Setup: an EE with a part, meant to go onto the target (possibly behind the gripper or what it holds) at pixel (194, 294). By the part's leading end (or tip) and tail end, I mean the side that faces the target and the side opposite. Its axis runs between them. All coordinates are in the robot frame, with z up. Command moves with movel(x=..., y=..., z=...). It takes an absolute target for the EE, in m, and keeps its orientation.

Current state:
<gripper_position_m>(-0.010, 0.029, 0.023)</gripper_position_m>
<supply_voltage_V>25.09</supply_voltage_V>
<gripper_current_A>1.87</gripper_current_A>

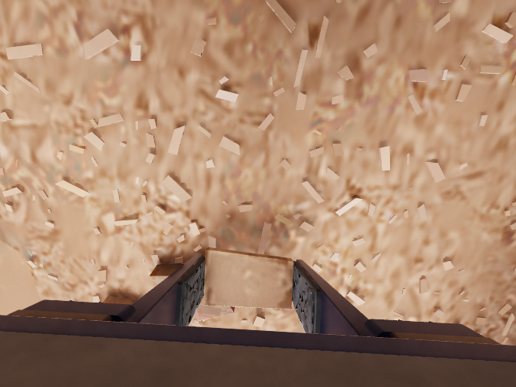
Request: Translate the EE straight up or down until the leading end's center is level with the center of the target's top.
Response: movel(x=-0.010, y=0.029, z=0.017)
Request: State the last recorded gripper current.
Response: 1.87 A
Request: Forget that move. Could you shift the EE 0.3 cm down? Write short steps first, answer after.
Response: Now at (-0.010, 0.029, 0.023)
Move by (0.000, 0.000, -0.003)
x: -0.010 + 0.000 = -0.010
y: 0.029 + 0.000 = 0.029
z: 0.023 - 0.003 = 0.020
Answer: movel(x=-0.010, y=0.029, z=0.020)
